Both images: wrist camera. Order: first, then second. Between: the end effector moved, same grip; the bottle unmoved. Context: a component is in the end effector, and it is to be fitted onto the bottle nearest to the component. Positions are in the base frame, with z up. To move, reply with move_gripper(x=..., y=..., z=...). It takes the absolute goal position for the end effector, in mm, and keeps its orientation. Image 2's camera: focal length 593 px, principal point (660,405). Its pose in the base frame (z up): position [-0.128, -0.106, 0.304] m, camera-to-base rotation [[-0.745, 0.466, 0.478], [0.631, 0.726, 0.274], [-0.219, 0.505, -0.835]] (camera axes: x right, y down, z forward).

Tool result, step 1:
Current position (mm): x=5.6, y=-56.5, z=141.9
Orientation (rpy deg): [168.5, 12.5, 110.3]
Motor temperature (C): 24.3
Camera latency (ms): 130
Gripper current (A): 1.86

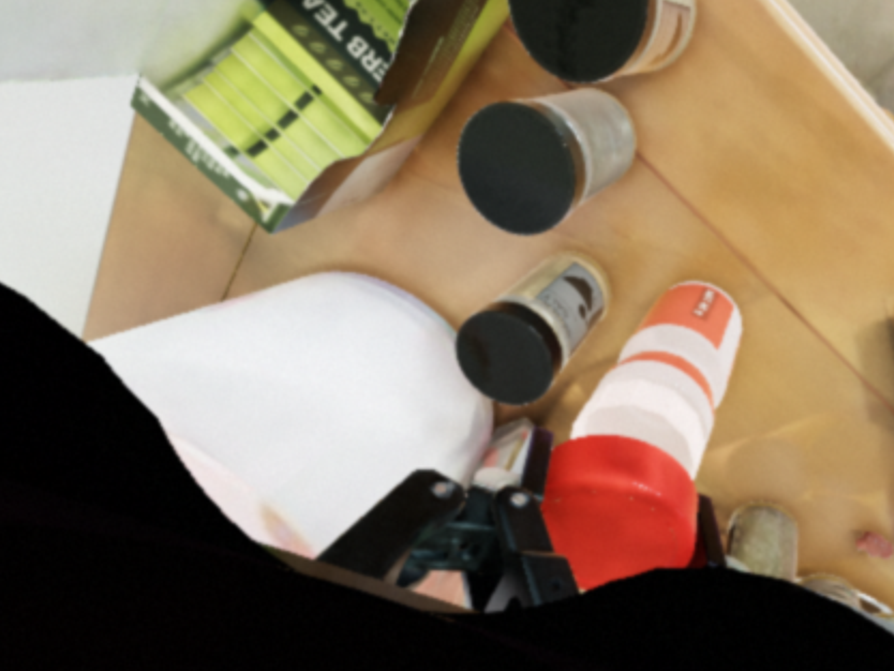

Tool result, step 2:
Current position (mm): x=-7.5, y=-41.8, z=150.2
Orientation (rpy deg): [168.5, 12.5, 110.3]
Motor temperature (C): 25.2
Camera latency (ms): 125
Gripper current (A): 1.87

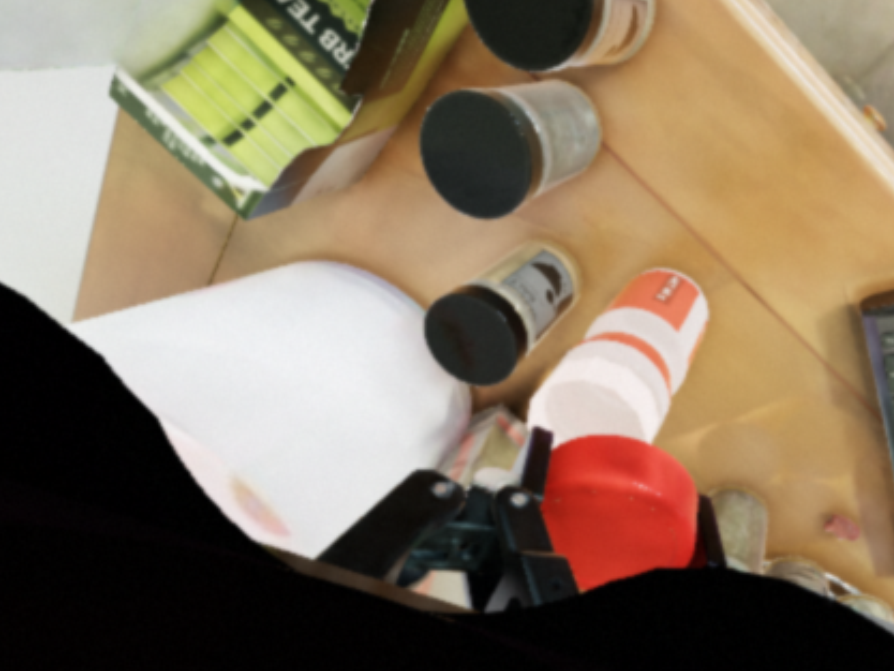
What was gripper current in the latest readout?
1.87 A
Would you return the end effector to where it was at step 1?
move_gripper(x=5.6, y=-56.5, z=141.9)
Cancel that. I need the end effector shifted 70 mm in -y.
move_gripper(x=-7.5, y=-111.8, z=150.2)
